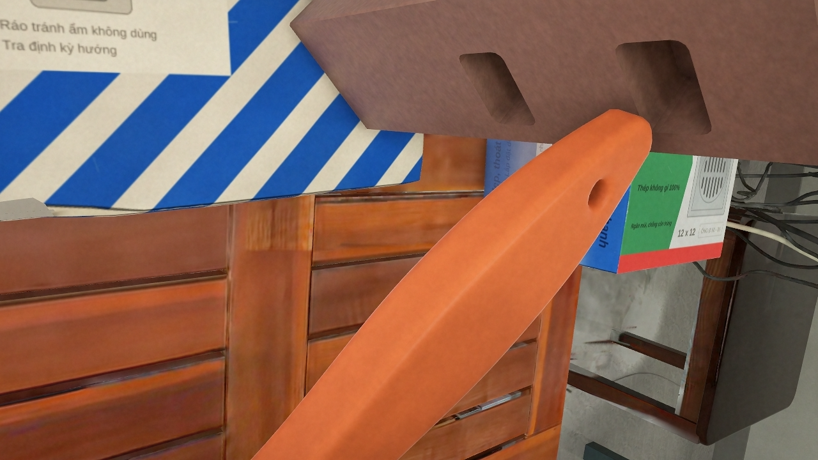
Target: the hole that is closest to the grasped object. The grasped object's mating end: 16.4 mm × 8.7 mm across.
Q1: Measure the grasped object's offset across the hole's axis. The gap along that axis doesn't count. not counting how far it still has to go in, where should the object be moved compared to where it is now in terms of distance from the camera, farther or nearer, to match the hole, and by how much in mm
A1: nearer, 2.5 mm
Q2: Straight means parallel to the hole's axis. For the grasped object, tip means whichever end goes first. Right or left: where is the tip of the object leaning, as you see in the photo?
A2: right
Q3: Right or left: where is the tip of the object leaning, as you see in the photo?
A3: right
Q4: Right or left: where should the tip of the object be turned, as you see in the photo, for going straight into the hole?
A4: left
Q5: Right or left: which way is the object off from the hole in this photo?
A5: It's off to the left.
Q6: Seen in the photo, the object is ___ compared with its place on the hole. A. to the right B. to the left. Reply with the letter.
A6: B
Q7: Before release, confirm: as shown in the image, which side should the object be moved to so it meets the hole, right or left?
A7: Right
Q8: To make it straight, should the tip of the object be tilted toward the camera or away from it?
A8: The tip should be tilted 6° away from the camera.
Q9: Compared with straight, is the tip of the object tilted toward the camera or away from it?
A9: The tip is tilted 6° toward the camera.
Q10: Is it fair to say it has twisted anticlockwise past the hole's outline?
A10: No
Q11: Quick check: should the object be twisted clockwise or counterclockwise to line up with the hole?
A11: counterclockwise
